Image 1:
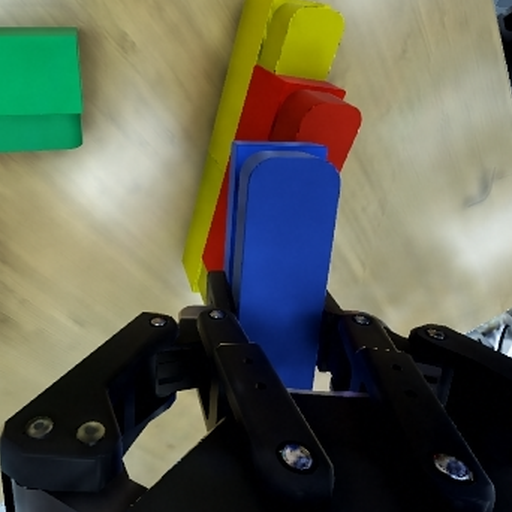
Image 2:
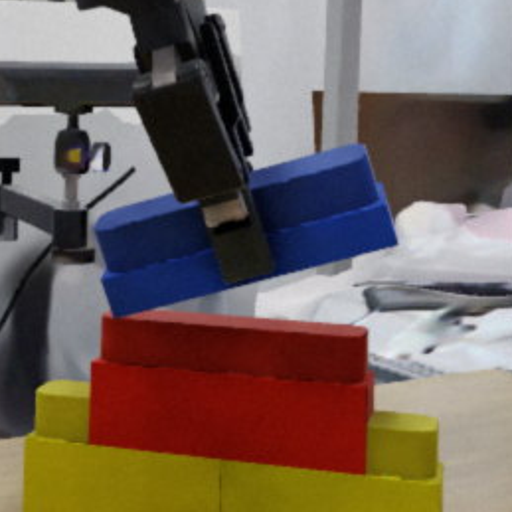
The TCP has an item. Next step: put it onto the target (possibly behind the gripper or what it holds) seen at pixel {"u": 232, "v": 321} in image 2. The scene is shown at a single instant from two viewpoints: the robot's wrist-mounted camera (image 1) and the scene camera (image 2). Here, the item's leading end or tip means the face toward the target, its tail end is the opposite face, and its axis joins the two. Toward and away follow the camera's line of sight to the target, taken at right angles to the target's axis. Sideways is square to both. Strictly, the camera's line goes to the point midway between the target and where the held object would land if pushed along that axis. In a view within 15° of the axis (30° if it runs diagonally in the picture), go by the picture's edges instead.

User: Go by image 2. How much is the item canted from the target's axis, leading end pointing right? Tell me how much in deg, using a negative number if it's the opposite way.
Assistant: 18
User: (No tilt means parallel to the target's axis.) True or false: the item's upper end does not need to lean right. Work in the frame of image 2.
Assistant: false
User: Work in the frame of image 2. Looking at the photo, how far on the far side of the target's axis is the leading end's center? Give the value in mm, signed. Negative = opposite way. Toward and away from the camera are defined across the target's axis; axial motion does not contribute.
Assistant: -25.6
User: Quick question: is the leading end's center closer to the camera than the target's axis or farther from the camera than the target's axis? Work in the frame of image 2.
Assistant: Closer
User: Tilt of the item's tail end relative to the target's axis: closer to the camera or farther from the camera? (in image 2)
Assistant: Closer
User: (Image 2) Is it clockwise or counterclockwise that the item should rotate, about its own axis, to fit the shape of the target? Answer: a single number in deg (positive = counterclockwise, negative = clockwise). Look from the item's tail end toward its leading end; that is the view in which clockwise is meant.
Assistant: -8
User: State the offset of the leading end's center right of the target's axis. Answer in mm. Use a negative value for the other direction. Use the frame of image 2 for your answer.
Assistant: 9.3
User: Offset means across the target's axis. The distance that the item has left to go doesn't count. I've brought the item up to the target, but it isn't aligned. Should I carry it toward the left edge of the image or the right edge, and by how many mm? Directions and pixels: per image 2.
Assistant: The left edge, 9.3 mm
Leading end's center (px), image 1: (258, 289)
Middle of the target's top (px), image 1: (289, 229)
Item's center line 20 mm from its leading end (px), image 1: (267, 311)
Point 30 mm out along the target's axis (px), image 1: (320, 268)
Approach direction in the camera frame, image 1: [-0.17, -0.54, 0.83]
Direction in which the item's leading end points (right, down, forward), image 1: [0.07, -0.27, 0.96]
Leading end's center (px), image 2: (254, 269)
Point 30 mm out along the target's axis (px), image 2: (234, 255)
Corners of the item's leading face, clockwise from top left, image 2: (123, 291), (392, 220), (398, 245), (113, 319)
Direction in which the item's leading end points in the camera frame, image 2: [0.30, 0.94, 0.14]
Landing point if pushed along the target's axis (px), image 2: (253, 333)
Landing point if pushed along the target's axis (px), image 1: (237, 251)
